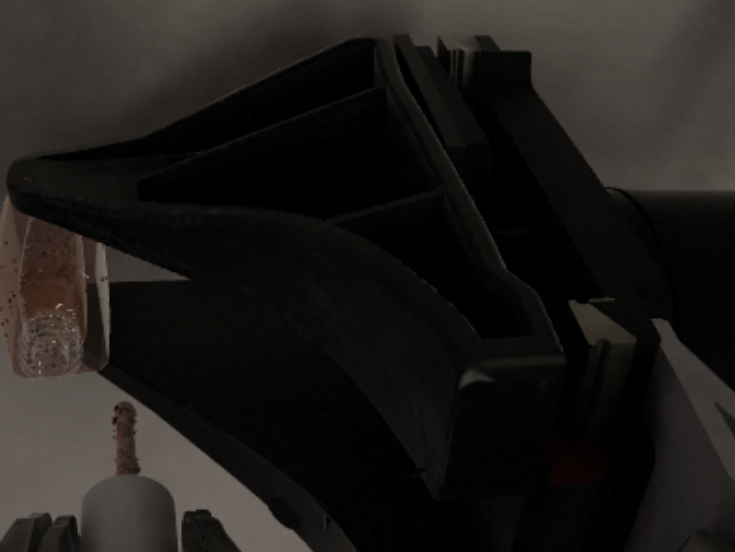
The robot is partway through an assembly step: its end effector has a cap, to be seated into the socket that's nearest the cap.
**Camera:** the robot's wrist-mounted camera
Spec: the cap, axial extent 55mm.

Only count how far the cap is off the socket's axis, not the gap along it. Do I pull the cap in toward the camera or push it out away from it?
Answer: Pull it in toward the camera, 3 mm.
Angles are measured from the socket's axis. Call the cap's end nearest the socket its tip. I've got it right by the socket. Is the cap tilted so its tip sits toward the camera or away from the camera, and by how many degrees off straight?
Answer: Tip away from the camera, 2°
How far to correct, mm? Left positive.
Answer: 14 mm
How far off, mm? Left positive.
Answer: -14 mm
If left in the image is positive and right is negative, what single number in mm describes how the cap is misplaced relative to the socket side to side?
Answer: -14 mm
